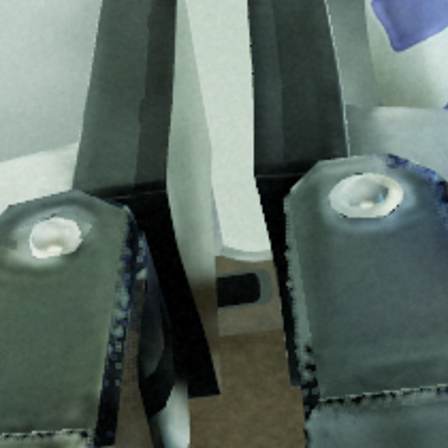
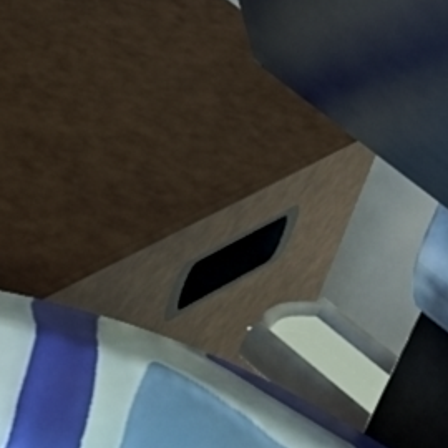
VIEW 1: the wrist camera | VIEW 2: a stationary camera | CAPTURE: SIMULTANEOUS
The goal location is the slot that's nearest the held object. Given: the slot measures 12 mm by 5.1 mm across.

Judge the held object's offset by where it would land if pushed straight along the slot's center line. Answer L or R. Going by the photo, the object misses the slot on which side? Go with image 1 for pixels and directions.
R
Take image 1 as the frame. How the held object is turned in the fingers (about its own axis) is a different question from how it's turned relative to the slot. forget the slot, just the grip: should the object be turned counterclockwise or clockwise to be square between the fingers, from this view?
counterclockwise
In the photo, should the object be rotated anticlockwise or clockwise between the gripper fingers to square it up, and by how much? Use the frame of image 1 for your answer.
It should be rotated 10.2° anticlockwise between the fingers.
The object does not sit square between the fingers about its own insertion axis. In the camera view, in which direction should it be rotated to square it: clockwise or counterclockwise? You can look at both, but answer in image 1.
Counterclockwise
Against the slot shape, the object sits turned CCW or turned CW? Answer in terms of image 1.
CW
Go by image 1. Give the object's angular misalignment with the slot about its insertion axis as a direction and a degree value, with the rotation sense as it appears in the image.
clockwise 11.4 deg
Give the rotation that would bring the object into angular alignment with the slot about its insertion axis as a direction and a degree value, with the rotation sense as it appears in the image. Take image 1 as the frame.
anticlockwise 11.4 deg
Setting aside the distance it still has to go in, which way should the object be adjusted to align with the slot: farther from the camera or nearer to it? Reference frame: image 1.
Farther
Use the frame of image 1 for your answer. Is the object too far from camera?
No
